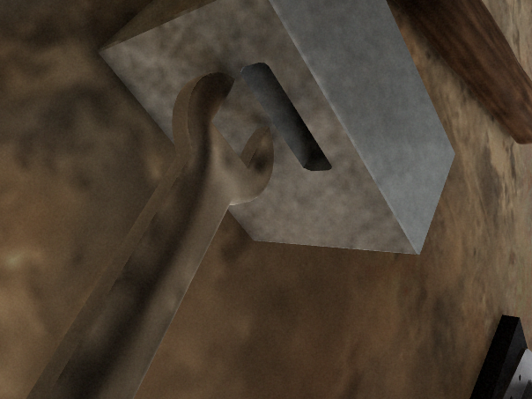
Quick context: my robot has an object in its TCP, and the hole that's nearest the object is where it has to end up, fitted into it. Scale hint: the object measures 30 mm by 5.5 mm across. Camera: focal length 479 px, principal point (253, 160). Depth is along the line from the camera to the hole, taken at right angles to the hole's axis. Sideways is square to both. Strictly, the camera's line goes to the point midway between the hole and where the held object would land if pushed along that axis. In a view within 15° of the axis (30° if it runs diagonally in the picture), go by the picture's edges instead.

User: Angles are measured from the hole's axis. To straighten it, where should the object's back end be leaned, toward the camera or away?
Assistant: It should be leaned away from the camera.
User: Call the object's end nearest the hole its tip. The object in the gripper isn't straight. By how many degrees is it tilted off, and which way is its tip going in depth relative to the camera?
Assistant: 11°, tip away from the camera
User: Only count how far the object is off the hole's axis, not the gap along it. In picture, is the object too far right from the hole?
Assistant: No
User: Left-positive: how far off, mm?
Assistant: 10.4 mm
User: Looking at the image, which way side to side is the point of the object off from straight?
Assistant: Left
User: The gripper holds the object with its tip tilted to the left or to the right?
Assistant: The tip is tilted to the left.
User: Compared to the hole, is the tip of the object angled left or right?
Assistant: Left.
